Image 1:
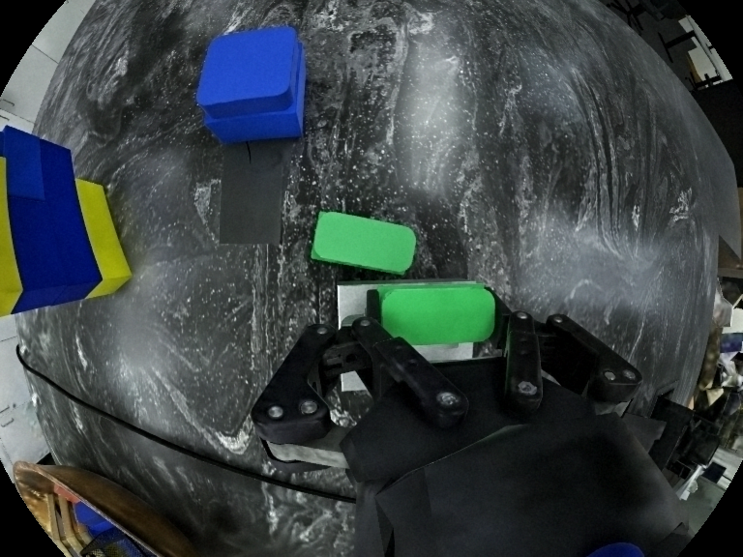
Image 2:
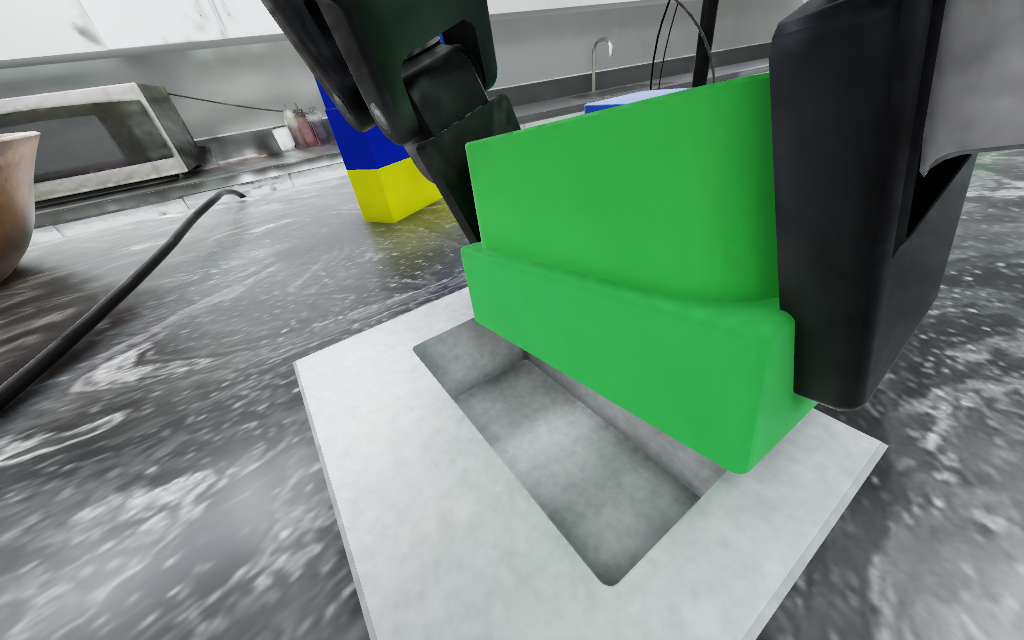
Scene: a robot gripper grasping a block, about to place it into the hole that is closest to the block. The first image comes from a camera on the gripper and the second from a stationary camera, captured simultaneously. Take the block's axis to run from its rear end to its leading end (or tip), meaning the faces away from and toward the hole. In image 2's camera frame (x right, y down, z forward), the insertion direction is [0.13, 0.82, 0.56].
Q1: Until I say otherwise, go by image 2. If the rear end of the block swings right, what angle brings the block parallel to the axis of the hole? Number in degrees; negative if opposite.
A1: 2
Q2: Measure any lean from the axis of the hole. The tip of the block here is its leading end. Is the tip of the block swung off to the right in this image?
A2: Yes.
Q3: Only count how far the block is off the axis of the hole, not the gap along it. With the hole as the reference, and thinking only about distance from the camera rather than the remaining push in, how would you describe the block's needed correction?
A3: Closer to the camera
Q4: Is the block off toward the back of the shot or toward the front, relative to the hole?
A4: Toward the back
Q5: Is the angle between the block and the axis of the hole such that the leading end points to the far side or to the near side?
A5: near side
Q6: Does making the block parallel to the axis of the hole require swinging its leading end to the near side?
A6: no
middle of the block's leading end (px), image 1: (427, 309)
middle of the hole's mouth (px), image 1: (415, 329)
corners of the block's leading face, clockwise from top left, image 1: (377, 285), (474, 283), (473, 331), (378, 335)
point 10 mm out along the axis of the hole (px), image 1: (419, 332)
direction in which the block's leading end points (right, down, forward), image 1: [0.02, 0.00, 1.00]
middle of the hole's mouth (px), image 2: (544, 384)
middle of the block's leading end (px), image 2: (616, 338)
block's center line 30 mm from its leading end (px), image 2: (613, 176)
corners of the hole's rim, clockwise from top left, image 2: (410, 347), (517, 296), (754, 442), (608, 592)
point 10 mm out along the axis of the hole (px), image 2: (540, 346)
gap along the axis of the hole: 7 mm
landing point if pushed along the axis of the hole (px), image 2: (615, 365)
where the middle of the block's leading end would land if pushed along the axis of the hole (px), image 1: (423, 307)
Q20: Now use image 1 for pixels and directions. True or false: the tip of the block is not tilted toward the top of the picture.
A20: True
